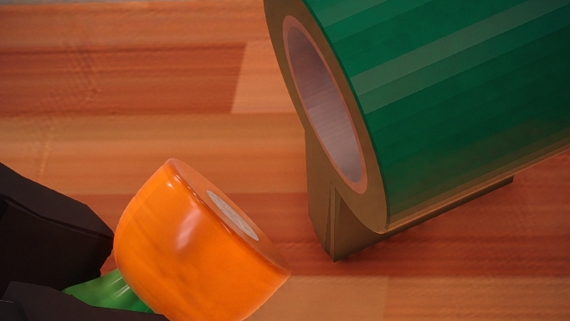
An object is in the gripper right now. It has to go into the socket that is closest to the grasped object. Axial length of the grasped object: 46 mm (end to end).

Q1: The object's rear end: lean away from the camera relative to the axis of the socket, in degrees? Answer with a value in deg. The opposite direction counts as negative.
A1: 16
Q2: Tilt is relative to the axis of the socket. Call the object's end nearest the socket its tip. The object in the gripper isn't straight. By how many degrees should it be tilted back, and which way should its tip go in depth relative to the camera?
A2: 16°, tip away from the camera
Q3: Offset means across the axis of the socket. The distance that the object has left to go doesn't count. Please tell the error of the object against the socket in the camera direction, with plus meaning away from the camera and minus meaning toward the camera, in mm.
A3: -4 mm
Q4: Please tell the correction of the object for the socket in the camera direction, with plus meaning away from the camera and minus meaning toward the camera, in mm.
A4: +4 mm
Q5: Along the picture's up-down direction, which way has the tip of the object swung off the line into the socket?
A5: Upward
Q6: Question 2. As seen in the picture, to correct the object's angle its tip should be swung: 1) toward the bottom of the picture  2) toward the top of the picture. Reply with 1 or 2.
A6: 1
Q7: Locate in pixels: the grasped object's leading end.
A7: (231, 213)
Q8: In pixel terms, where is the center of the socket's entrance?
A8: (323, 103)
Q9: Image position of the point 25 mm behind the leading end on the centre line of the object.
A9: (153, 294)
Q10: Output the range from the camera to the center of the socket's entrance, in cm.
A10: 51.2 cm
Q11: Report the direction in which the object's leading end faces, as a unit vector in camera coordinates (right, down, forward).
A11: [0.69, -0.72, -0.10]
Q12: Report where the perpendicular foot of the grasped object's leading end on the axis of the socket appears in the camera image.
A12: (203, 156)
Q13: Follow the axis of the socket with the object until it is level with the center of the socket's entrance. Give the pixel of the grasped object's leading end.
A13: (351, 160)
